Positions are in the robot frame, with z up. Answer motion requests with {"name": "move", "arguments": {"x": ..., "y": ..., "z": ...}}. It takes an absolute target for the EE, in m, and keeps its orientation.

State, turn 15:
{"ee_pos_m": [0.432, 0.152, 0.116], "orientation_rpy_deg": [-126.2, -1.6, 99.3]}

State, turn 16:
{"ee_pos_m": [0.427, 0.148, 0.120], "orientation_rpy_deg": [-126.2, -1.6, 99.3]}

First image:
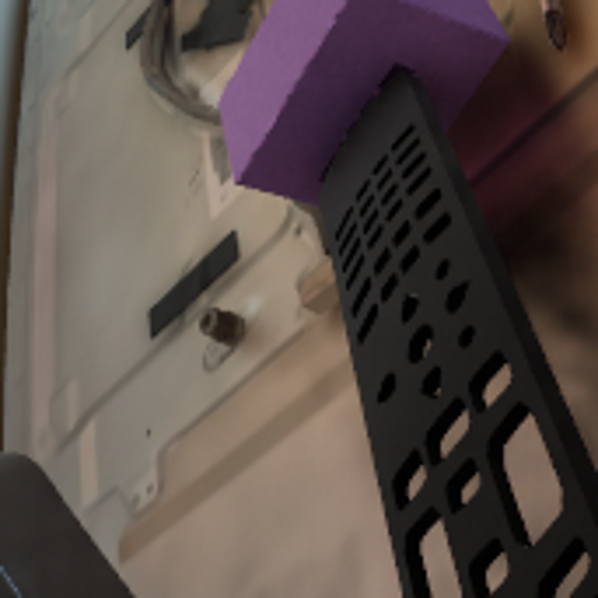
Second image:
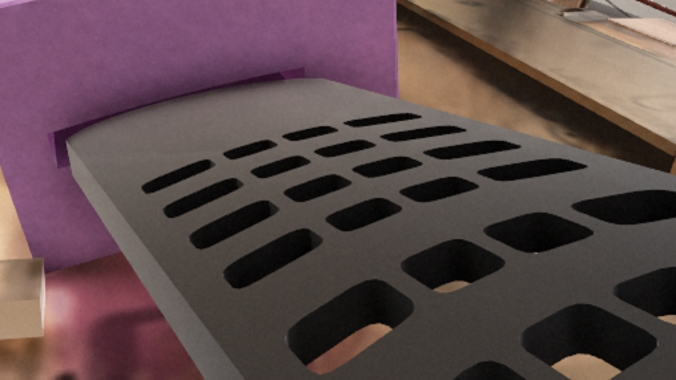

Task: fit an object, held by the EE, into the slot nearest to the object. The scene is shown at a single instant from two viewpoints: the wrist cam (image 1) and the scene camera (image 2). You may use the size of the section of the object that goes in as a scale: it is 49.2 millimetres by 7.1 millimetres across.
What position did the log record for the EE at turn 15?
[0.432, 0.152, 0.116]

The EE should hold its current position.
{"name": "move", "arguments": {"x": 0.427, "y": 0.148, "z": 0.120}}
